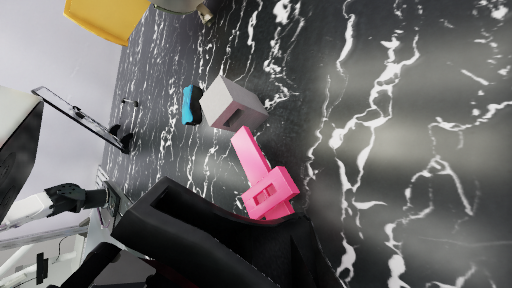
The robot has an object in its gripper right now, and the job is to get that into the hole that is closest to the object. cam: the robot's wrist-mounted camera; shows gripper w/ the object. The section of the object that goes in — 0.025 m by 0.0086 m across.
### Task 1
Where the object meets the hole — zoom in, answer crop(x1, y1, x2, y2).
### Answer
crop(180, 80, 300, 200)
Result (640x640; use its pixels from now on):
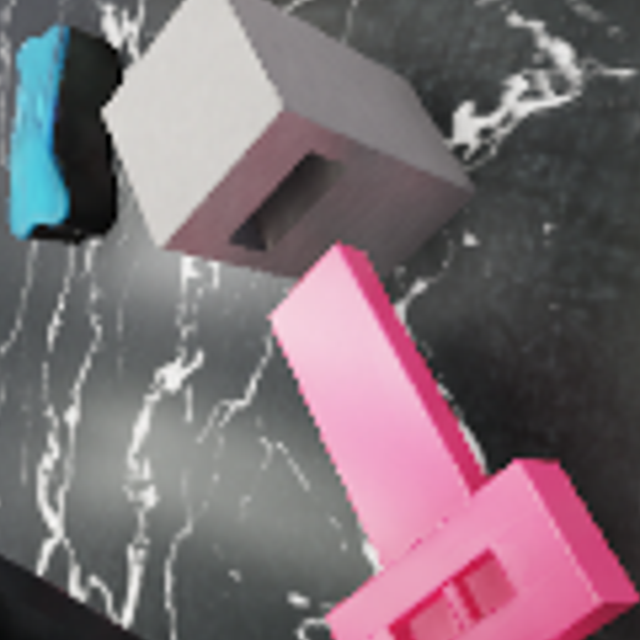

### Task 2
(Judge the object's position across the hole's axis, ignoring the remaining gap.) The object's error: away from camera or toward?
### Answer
Away from the camera.

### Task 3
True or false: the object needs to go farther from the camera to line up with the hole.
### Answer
False

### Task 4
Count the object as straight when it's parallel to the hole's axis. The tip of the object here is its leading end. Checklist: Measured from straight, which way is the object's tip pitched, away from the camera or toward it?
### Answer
The tip is pitched 5° away from the camera.

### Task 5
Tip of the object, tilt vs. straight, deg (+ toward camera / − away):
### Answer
-5°

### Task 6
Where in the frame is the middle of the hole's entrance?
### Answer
(287, 204)

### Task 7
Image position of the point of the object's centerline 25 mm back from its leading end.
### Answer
(358, 371)

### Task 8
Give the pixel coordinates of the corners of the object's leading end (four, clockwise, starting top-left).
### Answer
(336, 240), (363, 249), (295, 323), (267, 317)

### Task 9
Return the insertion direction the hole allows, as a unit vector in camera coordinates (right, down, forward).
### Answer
[-0.42, -0.80, 0.43]

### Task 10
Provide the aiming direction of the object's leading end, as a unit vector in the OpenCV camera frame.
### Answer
[-0.41, -0.76, 0.50]

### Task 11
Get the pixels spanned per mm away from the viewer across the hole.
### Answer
2.8

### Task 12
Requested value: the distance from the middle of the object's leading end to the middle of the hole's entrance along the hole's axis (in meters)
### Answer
0.015 m

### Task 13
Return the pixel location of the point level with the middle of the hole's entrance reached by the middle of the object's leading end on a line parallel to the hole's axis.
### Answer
(289, 231)

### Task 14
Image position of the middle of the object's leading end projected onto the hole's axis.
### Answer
(314, 258)

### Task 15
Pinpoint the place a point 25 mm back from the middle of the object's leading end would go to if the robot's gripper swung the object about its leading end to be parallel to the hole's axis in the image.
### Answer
(360, 376)
